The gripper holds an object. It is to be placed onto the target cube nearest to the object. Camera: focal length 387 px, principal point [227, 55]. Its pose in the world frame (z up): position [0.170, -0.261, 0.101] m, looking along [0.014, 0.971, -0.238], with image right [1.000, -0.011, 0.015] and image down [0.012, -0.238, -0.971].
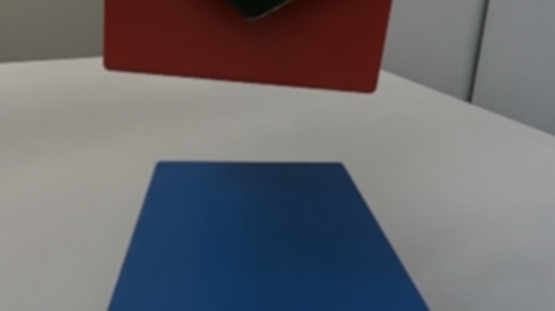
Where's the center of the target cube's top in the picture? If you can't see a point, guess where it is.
[258, 220]
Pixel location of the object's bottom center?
[237, 53]
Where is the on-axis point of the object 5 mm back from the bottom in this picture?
[239, 31]
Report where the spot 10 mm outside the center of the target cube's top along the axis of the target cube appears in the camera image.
[260, 175]
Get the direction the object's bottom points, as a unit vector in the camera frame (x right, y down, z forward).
[-0.09, 0.97, 0.22]
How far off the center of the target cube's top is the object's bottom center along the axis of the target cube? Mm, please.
29 mm
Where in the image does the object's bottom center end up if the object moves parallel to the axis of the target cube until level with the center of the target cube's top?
[235, 170]
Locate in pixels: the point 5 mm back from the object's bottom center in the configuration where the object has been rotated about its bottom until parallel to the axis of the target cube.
[238, 31]
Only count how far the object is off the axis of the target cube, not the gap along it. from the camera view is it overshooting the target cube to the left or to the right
to the left
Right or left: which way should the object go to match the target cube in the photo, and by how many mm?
Right, 5 mm
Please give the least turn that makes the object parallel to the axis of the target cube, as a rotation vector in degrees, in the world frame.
[1, -4, 0]
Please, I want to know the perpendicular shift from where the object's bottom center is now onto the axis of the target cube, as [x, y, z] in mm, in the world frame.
[4.0, -18.9, 0.0]
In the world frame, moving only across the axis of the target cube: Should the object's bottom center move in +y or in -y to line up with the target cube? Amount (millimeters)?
-y, 19 mm
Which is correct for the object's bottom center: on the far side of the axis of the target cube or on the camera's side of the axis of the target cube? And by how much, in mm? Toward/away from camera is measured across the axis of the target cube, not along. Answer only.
far side, 19 mm
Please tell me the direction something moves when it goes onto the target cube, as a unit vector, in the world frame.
[0.00, 0.00, -1.00]
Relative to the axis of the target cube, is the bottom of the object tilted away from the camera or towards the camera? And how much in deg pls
towards, 1 deg
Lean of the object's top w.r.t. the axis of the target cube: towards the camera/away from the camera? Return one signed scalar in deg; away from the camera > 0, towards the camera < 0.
1
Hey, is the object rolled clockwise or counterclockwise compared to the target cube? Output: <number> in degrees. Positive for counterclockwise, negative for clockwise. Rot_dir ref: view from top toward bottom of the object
-1
